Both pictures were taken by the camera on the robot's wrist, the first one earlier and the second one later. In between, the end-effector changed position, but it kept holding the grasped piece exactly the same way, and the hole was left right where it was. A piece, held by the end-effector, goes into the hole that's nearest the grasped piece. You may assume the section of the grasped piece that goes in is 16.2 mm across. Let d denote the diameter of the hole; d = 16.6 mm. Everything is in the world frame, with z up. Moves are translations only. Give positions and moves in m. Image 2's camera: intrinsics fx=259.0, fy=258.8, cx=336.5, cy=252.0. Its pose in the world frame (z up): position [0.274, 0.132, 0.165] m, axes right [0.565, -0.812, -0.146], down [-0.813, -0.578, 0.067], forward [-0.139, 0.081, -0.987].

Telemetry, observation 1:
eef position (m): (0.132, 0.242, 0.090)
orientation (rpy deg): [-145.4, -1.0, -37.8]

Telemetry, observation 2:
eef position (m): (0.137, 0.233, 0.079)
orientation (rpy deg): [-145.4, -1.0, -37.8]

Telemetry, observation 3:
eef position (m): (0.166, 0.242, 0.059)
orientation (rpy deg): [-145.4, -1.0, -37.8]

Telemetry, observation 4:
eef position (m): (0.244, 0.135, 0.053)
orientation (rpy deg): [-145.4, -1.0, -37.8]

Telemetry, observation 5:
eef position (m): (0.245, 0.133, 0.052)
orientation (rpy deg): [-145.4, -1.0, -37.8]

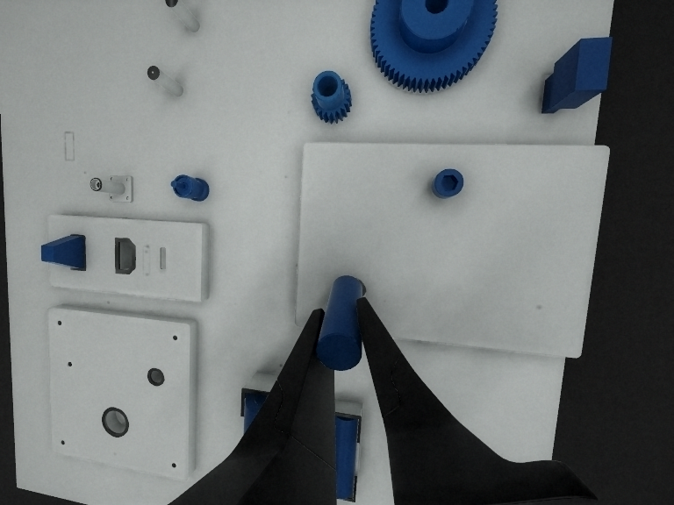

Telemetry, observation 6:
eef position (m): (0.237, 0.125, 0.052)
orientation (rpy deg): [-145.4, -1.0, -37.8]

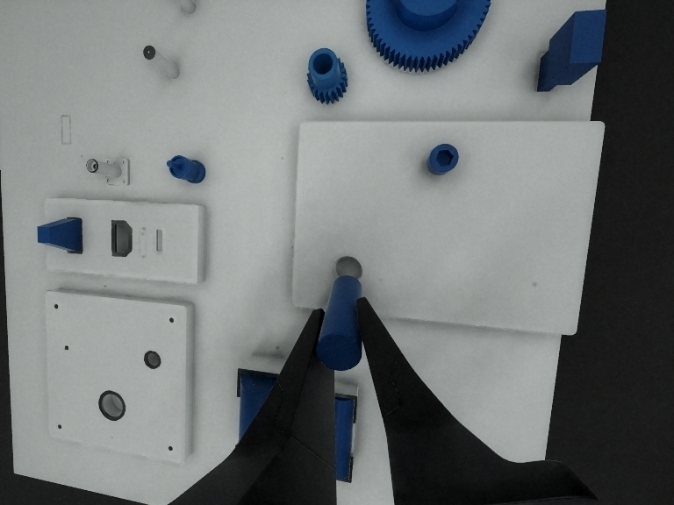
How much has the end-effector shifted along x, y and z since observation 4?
(-0.007, -0.010, -0.001)
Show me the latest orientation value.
[-145.4, -1.0, -37.8]
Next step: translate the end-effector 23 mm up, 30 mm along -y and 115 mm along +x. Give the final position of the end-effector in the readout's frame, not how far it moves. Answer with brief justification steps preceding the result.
Now at (0.237, 0.125, 0.052)
Move by (0.115, -0.030, 0.023)
x: 0.237 + 0.115 = 0.352
y: 0.125 - 0.030 = 0.095
z: 0.052 + 0.023 = 0.075
So: (0.352, 0.095, 0.075)
